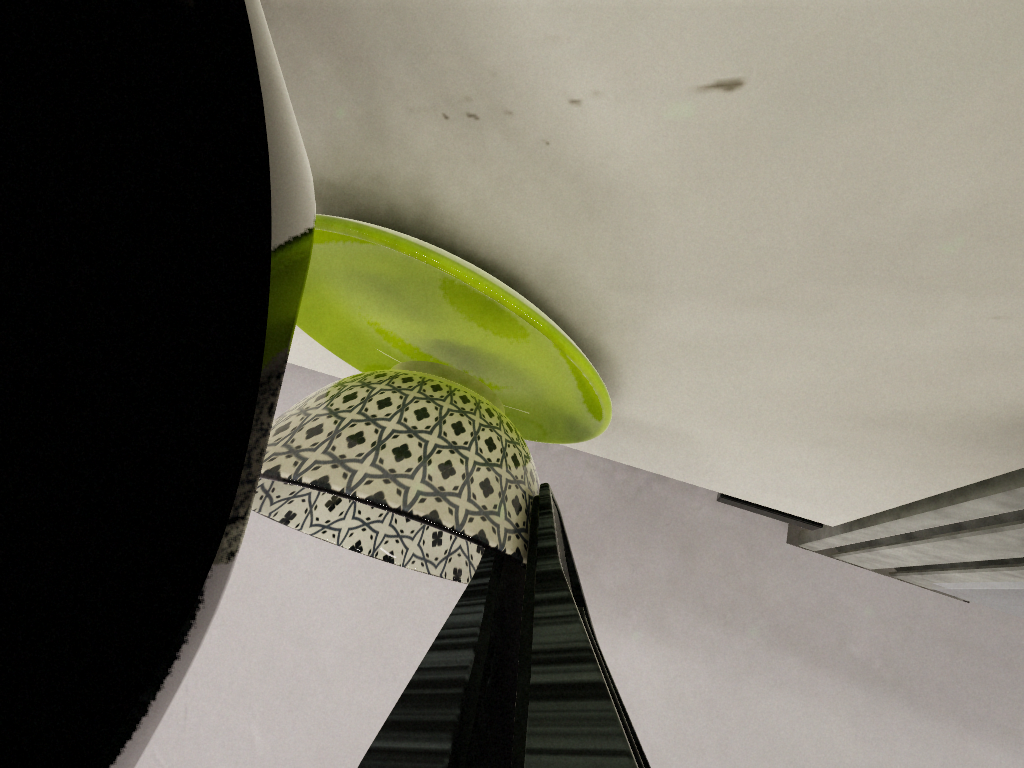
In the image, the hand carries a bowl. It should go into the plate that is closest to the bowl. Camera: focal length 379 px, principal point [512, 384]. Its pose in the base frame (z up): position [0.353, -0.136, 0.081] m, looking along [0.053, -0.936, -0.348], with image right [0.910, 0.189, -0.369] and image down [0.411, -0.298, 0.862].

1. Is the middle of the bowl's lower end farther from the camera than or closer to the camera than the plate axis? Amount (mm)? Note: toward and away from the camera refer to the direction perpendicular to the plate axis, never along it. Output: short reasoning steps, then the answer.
Leading end at [446, 399], plate at [431, 368]
Gap along the axis ≈ 8.0 mm
Pushed straight in, it lands at [453, 383]
Its miss has a component of 3.9 px farther from the camera
Scale that way ≈ 0.68 px/mm
Offset = 3.9 / 0.68 = 5.7 mm
So: Farther, 5.7 mm

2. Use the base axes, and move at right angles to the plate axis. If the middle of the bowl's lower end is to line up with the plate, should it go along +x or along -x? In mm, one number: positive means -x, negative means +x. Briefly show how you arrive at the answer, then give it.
Move right ≈ -11.4 mm, along [0.99, -0.12, 0.00]
Move farther from the camera ≈ -5.7 mm, along [-0.12, -0.99, 0.00]
x: -11.4 × 0.99 + -5.7 × -0.12 = -10.6 mm
So: 10.6

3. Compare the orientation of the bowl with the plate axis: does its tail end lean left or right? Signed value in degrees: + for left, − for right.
-3

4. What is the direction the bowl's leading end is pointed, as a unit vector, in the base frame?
[-0.08, -0.23, -0.97]

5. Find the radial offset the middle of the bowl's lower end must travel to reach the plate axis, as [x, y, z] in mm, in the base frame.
[-10.6, 7.1, 0.0]

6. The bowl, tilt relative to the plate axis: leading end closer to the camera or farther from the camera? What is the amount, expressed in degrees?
Farther, 14 degrees

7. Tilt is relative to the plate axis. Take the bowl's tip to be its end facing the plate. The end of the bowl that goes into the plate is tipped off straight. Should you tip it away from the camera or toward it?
toward

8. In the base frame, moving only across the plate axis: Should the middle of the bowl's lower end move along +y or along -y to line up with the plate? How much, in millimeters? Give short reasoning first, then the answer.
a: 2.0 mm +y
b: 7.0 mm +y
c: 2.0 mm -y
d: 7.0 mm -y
Move right ≈ -11.4 mm, along [0.99, -0.12, 0.00]
Move farther from the camera ≈ -5.7 mm, along [-0.12, -0.99, 0.00]
y: -11.4 × -0.12 + -5.7 × -0.99 = 7.0 mm
So: b

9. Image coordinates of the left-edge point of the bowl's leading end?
[387, 373]

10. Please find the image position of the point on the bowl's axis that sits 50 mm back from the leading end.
[400, 512]

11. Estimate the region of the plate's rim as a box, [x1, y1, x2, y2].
[251, 228, 601, 442]

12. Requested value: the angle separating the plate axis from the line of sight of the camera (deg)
73 degrees

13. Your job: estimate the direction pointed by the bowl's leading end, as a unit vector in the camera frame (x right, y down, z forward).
[0.24, -0.80, 0.55]
